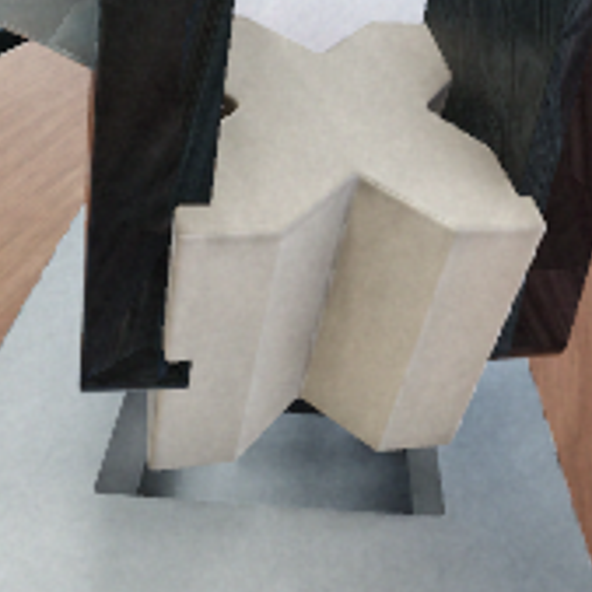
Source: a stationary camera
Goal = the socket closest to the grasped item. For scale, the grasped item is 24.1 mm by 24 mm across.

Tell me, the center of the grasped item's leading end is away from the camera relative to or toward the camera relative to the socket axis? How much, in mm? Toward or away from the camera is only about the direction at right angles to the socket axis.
0.4 mm away
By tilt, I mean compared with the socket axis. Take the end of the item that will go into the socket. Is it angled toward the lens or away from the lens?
Away from the lens
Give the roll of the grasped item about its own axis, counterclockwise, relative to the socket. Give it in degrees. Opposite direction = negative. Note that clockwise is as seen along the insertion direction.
13.9
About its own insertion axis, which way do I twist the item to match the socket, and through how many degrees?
Clockwise, through 13.9 degrees.
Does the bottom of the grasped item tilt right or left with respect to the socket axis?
left
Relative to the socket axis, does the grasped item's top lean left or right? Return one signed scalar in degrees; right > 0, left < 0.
6.8
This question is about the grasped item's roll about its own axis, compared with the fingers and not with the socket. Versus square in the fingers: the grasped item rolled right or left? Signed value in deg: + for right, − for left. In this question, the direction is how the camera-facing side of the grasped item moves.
-1.0
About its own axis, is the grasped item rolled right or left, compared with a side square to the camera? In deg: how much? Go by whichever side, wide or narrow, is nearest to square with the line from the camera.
19.9° right
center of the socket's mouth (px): [280, 382]
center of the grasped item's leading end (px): [284, 326]
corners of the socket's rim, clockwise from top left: [162, 283], [416, 302], [446, 521], [91, 492]
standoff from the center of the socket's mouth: 5.4 mm
